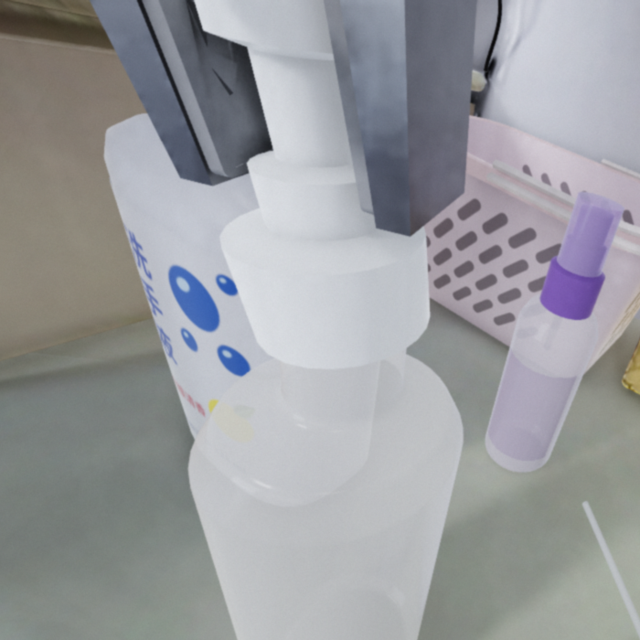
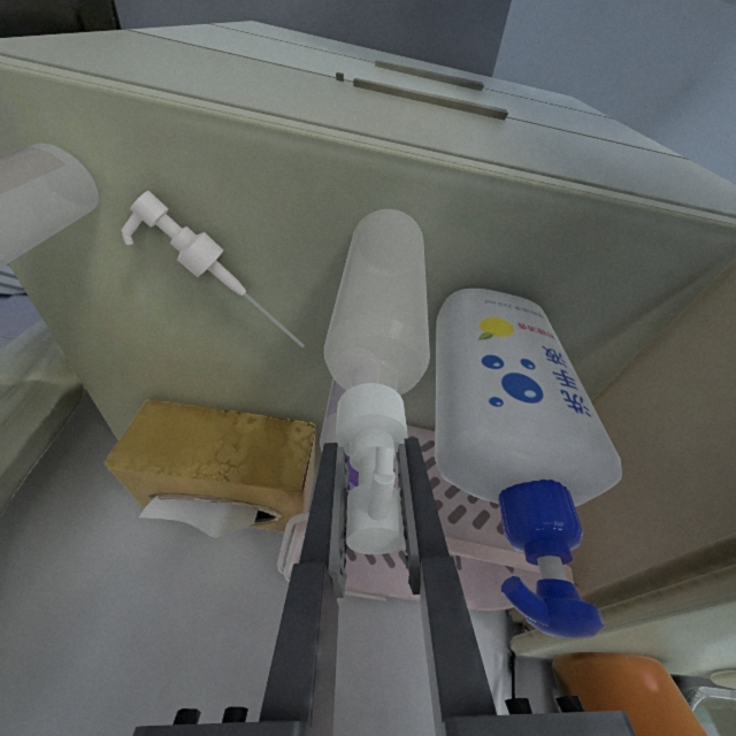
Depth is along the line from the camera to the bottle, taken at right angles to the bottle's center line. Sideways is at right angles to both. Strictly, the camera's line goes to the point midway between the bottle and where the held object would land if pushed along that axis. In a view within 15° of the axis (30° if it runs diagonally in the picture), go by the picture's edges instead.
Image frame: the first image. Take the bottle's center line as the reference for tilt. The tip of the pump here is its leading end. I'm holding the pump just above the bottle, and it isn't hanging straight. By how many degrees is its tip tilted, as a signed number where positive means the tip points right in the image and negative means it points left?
10.2°
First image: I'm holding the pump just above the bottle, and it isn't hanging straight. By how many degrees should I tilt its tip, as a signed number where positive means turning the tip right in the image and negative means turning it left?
-10.2°
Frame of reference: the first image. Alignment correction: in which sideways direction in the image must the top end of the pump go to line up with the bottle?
Right
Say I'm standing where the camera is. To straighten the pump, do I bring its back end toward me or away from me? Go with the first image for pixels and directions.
Away
